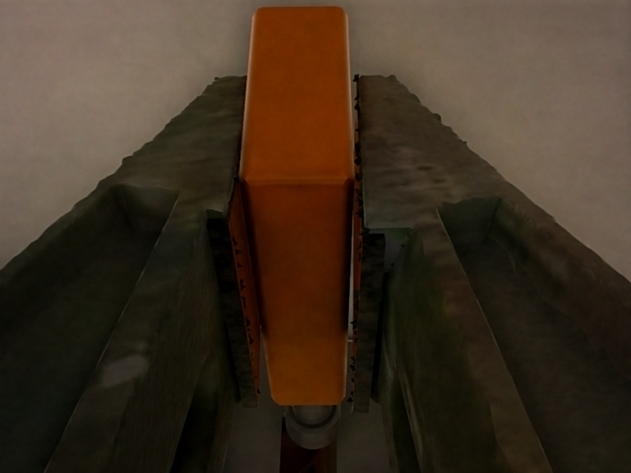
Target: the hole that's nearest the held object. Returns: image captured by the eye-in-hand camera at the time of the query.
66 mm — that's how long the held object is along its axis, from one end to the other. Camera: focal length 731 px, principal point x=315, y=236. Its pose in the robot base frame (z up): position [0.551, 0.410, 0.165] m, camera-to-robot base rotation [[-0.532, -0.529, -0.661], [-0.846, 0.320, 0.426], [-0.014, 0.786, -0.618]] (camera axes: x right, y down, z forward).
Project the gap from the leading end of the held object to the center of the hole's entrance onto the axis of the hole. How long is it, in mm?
13 mm
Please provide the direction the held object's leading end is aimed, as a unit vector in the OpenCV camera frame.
[0.01, 0.60, 0.80]
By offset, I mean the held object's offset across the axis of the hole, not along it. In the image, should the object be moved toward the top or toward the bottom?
Top
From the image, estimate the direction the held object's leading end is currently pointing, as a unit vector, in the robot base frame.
[-0.85, 0.52, -0.02]
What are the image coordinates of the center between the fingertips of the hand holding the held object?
x=302, y=118
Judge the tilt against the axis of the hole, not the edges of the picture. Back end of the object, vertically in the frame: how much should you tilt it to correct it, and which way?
2°, up
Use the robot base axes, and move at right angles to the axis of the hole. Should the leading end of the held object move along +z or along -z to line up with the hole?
-z
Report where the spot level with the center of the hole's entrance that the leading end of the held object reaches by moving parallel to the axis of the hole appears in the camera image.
x=293, y=457
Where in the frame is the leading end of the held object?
x=313, y=424
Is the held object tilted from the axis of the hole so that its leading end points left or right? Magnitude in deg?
right, 15 degrees
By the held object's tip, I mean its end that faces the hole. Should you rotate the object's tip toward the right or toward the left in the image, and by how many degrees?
Toward the left, 15°
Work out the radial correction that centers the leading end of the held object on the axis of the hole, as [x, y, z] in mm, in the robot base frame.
[-1.9, -1.7, -1.9]
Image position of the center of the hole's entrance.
x=308, y=447
